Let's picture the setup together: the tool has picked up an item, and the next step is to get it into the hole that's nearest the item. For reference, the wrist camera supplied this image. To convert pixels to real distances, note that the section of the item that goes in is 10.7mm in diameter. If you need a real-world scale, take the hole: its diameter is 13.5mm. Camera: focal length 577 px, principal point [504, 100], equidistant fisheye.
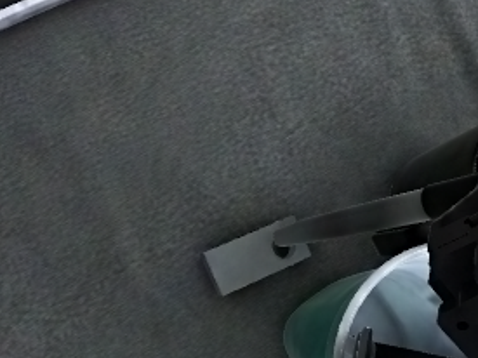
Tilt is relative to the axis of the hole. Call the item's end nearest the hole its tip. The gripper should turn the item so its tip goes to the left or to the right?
So the tip goes to the right.
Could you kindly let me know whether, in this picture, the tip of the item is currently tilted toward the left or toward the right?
The tip is tilted toward the left.
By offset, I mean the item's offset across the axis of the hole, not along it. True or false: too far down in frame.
False
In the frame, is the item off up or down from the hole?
up
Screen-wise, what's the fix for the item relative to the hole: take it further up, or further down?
Take it further down on the screen.
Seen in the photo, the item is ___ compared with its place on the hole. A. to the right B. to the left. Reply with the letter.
B
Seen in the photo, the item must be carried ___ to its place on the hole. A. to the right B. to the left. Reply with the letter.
A
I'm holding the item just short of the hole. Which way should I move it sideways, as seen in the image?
Right.
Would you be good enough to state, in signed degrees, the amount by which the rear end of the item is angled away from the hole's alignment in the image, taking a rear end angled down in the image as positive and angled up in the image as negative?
-7.2°
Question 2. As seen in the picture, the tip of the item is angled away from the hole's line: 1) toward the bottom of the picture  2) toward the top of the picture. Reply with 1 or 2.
1
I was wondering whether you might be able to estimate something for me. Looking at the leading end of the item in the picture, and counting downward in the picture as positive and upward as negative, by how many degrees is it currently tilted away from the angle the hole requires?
+7.2°
